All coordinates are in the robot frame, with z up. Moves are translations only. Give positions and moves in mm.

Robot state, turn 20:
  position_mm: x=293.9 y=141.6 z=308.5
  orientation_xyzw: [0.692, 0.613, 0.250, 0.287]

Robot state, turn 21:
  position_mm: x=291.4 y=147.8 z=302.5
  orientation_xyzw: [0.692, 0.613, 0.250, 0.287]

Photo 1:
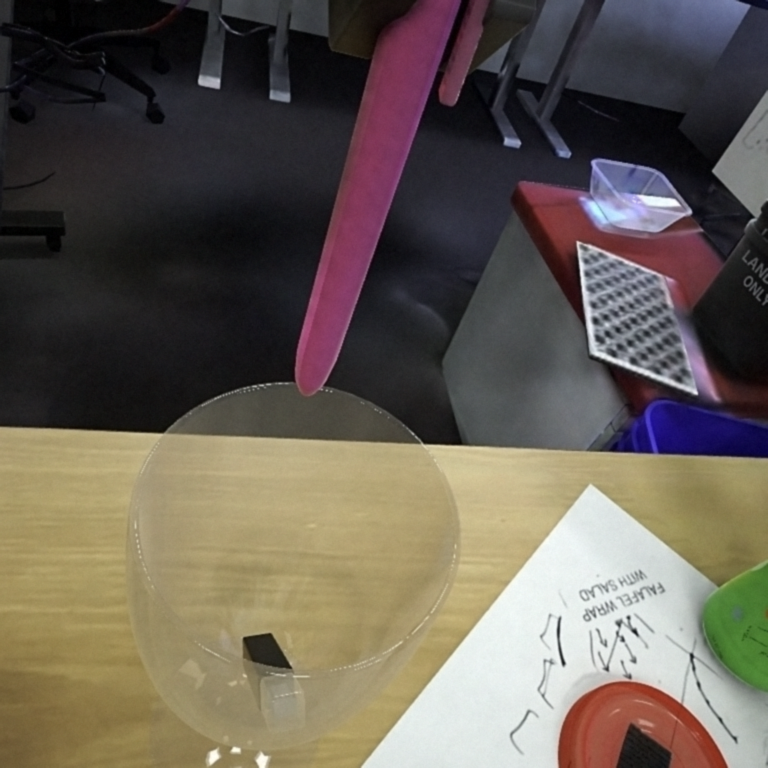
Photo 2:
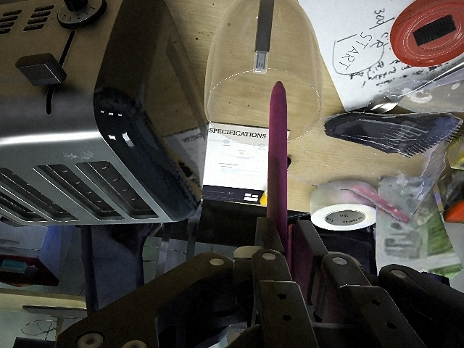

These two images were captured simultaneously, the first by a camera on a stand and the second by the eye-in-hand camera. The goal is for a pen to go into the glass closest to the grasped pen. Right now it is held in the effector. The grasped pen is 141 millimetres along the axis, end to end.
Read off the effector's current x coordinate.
291.4
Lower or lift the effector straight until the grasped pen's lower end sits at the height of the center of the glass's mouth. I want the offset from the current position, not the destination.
x=0.0 y=0.0 z=-2.7
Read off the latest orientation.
[0.692, 0.613, 0.250, 0.287]
